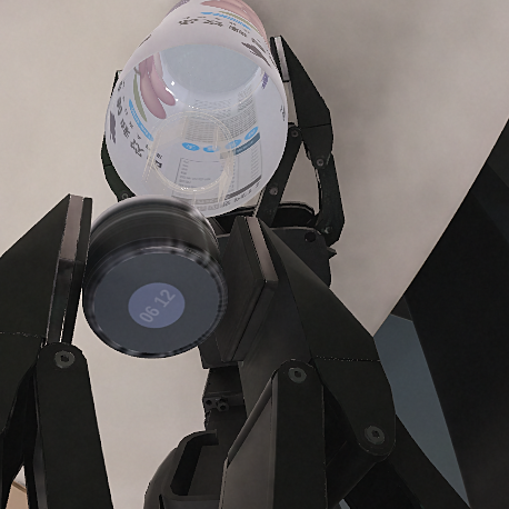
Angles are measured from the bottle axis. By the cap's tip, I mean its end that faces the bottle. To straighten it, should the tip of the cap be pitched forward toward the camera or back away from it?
The tip should be pitched forward toward the camera.

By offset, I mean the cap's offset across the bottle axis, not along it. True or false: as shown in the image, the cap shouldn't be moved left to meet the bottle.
True

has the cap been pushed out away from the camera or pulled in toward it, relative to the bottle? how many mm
pushed out away from the camera, 4 mm

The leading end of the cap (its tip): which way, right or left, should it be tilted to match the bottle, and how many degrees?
Right, 12°

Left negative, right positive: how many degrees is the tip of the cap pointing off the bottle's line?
-12°

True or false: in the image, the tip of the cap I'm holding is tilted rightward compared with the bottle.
False
